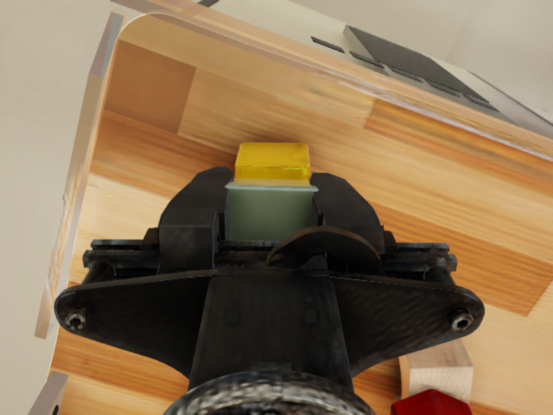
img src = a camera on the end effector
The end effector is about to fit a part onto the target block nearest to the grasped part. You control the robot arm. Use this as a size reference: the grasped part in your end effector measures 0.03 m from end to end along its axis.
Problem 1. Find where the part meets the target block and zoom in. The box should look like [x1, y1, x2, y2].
[170, 120, 370, 320]
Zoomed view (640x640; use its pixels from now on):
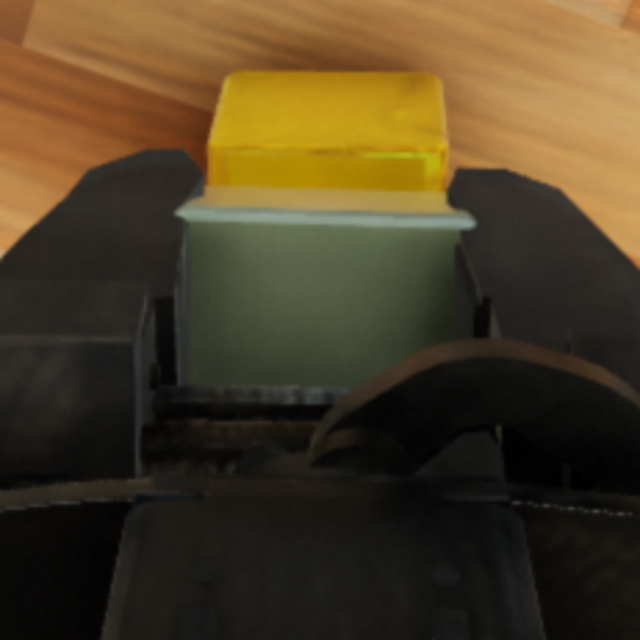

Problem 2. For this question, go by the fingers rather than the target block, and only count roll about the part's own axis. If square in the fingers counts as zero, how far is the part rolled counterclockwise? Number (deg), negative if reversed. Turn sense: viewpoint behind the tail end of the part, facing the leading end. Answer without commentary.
-1

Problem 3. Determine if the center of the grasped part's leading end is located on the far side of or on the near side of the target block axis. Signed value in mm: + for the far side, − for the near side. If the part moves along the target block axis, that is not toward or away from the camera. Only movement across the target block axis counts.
0.1

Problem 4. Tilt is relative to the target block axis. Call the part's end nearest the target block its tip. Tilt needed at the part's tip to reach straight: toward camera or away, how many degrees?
Toward, 18°

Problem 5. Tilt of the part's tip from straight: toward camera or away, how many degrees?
Away, 18°
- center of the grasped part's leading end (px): (325, 316)
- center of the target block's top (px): (327, 260)
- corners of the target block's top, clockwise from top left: (209, 145), (445, 149), (438, 368), (215, 365)
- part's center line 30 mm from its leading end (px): (319, 361)
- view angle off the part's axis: 9°
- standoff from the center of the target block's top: 14.8 mm
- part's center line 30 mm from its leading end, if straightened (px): (315, 453)
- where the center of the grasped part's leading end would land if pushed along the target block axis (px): (328, 261)
